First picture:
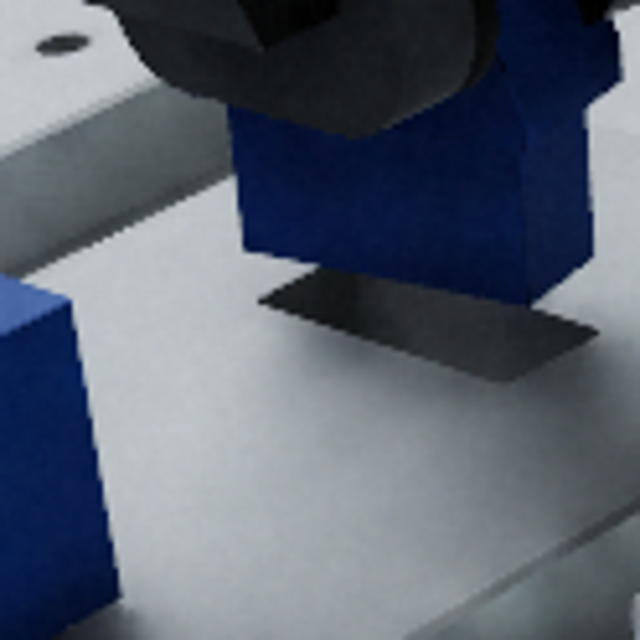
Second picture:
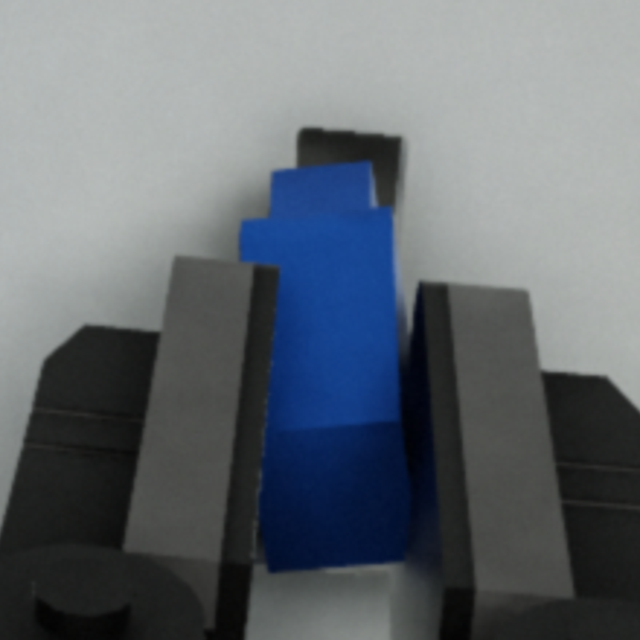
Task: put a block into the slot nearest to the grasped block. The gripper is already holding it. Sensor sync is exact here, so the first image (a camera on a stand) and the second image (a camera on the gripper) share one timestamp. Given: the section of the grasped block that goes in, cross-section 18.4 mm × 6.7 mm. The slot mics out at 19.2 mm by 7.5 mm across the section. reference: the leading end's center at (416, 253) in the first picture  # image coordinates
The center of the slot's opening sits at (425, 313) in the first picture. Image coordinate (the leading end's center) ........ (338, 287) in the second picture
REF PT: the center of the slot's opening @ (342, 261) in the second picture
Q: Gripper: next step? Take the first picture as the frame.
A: Twist the block 10° clockwise, as seen from its tail end. Then push it straight in.
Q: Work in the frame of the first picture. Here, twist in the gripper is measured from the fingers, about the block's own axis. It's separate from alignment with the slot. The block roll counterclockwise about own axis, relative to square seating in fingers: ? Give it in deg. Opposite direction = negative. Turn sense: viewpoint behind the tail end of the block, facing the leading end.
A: 12
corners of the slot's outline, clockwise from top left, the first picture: (254, 301), (349, 251), (604, 326), (508, 381)
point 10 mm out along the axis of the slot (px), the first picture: (405, 141)
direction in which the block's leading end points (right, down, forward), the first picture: [0.12, 0.83, 0.54]
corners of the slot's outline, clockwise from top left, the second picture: (296, 130), (405, 138), (387, 389), (281, 380)
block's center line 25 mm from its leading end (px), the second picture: (333, 491)
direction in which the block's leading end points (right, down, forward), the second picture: [0.08, -0.32, 0.94]
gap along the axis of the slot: 3.7 mm
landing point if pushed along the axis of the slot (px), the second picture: (339, 262)
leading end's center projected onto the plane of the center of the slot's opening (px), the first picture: (423, 315)
